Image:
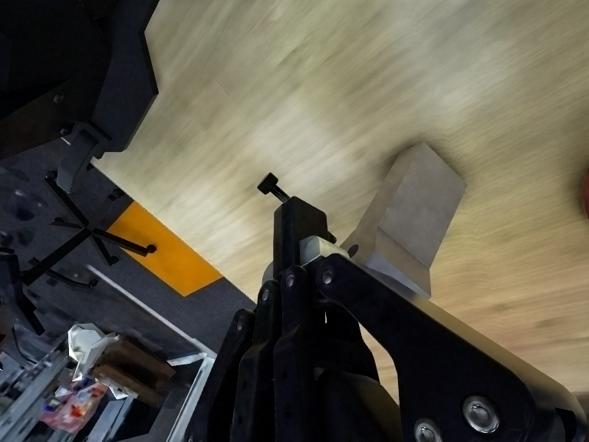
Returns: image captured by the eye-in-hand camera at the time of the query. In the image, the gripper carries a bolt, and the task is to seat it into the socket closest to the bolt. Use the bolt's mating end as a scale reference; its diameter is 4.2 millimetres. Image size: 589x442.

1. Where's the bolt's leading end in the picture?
[334, 241]
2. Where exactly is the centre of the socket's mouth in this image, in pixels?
[352, 251]
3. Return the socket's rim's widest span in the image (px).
17 px
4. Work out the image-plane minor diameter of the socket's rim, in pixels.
8 px
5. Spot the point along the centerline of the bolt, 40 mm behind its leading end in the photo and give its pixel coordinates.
[274, 189]
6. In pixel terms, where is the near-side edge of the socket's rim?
[355, 253]
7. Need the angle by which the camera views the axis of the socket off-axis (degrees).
64°
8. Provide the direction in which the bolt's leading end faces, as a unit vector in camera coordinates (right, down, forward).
[0.73, 0.63, 0.26]
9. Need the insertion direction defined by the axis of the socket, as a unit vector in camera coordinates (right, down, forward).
[0.77, 0.60, 0.23]
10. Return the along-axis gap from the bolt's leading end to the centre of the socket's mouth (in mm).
13.1 mm
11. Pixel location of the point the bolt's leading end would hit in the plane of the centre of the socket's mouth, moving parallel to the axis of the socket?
[353, 256]
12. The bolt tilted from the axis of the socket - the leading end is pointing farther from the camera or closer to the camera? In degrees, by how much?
farther, 2°
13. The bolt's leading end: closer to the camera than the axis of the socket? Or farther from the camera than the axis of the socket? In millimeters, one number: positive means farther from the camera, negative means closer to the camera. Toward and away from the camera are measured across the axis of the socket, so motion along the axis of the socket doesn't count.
-4.8
